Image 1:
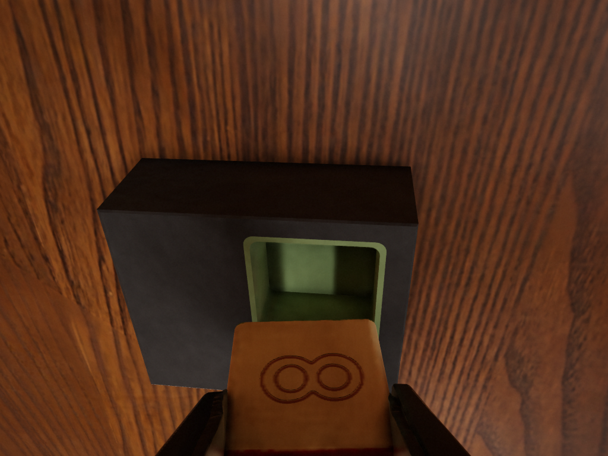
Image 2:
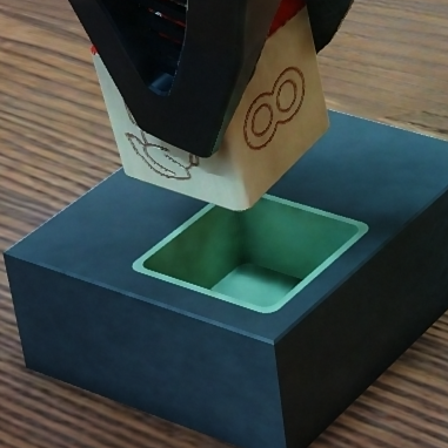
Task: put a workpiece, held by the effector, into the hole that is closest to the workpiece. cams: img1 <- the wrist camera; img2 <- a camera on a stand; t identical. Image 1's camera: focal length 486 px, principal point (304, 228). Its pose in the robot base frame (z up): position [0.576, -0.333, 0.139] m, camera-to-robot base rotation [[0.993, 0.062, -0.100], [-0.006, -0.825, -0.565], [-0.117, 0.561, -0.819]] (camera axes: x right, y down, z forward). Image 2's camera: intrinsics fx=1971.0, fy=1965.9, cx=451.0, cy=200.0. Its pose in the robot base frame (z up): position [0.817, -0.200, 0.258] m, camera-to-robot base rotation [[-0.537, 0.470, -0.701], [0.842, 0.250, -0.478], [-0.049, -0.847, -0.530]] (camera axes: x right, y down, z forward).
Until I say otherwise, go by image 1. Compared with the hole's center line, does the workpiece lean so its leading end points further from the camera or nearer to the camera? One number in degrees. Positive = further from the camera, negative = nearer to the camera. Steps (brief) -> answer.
If it were straight, the workpiece would be seen about 51° from end-on
It's seen about 50° from end-on
Its rear end leans 51 - 50 = 1° nearer to the camera, so its leading end points further from the camera
So: 1
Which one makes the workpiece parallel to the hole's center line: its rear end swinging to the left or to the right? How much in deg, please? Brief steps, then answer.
Leading end at (306, 366)
20 mm back along its center line: (308, 447)
If it were straight, that would be at (294, 448)
The difference has a component of 14.4 px to the right
At about 5.14 px/mm, that's 14.4 / 5.14 = 2.8 mm
Its rear end leans asin(2.8 / 20) = 8° that way, so its leading end points to the left
So: 8° left
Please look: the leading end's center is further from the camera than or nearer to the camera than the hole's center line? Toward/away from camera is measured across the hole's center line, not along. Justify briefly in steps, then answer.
Image 1: leading end at (306, 366), hole at (314, 293)
Image 2: leading end at (228, 150), hole at (251, 246)
Let g be the gap along the axis, d the offset away from image 1's camera, and s the offset to the right in image 1
s ≈ 0.5 mm
In image 1 it looks 16.6 mm out along the axis: 0.67 g + 0.74 d = 16.6
In image 2 it looks -2.1 mm across the axis (right is positive): -0.68 d - 0.73 s = -2.1
Solving: g = 22.0 mm, d = 2.6 mm
So: Further
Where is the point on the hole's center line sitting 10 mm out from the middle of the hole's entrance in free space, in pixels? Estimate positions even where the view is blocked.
(310, 321)
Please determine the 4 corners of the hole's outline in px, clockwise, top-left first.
(248, 241), (380, 247), (372, 341), (258, 332)
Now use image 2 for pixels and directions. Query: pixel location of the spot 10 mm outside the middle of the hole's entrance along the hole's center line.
(246, 204)
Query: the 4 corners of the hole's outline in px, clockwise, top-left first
(137, 266), (235, 189), (363, 227), (269, 309)
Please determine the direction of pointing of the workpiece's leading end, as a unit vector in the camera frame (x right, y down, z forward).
[0.11, 0.77, 0.63]
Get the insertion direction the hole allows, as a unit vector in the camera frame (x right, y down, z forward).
[0.05, 0.85, 0.53]
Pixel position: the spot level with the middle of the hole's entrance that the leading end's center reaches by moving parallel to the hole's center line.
(240, 243)
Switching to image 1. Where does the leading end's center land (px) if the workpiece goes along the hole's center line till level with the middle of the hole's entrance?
(315, 301)
